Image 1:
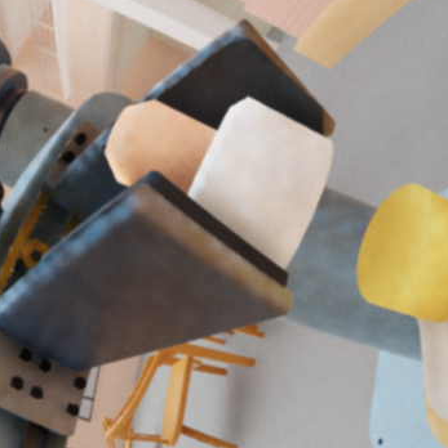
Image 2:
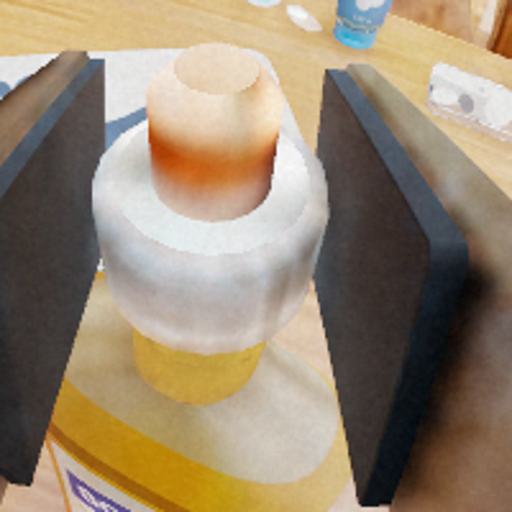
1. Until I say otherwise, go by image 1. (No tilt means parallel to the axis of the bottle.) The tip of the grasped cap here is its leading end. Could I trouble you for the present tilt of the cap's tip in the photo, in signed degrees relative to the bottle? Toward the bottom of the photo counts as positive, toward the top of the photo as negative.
+2°
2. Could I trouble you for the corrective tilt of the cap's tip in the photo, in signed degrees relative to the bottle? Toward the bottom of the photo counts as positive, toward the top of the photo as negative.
-2°
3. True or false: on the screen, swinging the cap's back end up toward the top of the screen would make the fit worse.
True
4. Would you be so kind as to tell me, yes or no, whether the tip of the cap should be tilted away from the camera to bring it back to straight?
Yes
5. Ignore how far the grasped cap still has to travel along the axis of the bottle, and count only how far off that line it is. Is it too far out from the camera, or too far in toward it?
Too far out from the camera, 4.9 mm.
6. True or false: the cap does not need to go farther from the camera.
True
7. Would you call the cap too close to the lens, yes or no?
No
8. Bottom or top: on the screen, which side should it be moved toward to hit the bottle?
top
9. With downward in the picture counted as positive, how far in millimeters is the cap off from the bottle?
+2.2 mm
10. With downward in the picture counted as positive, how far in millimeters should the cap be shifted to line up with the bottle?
-2.2 mm
